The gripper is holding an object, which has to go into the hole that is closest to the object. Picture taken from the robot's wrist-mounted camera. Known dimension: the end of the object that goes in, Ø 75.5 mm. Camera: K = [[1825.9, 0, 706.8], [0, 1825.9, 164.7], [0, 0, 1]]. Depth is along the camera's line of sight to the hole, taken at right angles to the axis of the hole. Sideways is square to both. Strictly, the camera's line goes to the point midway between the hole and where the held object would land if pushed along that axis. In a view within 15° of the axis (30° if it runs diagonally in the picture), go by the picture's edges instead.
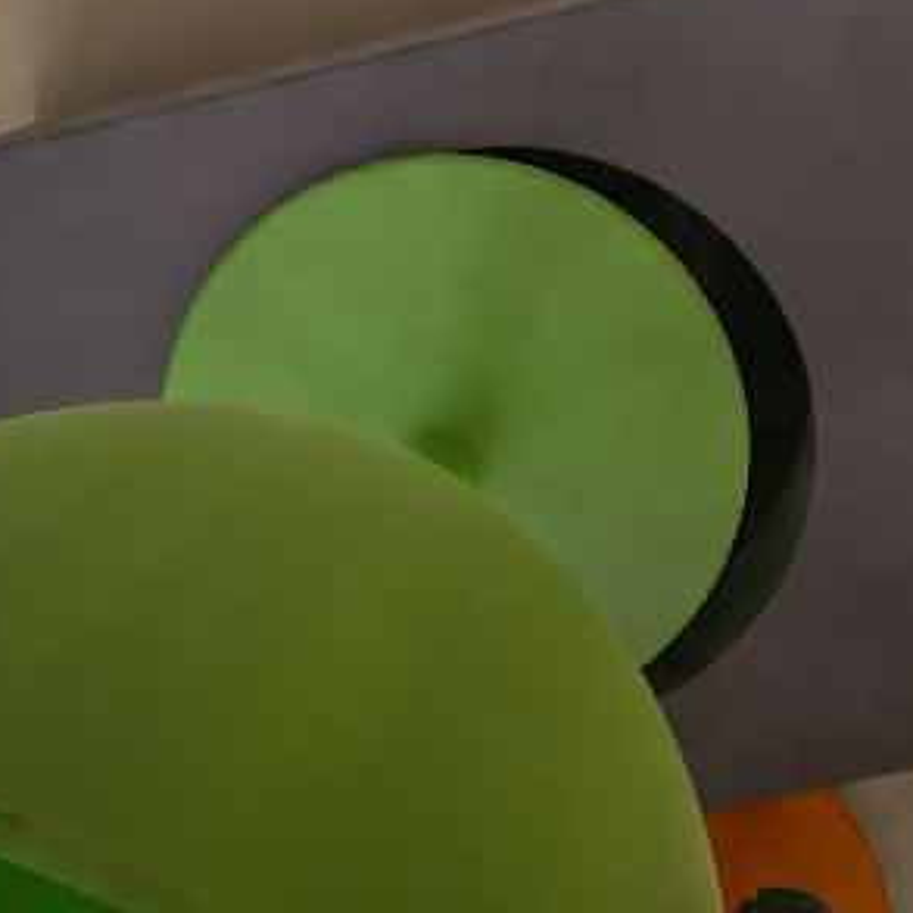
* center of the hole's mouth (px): [514, 445]
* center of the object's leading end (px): [455, 444]
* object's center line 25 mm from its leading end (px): [417, 510]
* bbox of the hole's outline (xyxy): [215, 146, 815, 728]
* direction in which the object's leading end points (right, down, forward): [0.04, -0.15, 0.99]
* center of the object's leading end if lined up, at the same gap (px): [513, 446]
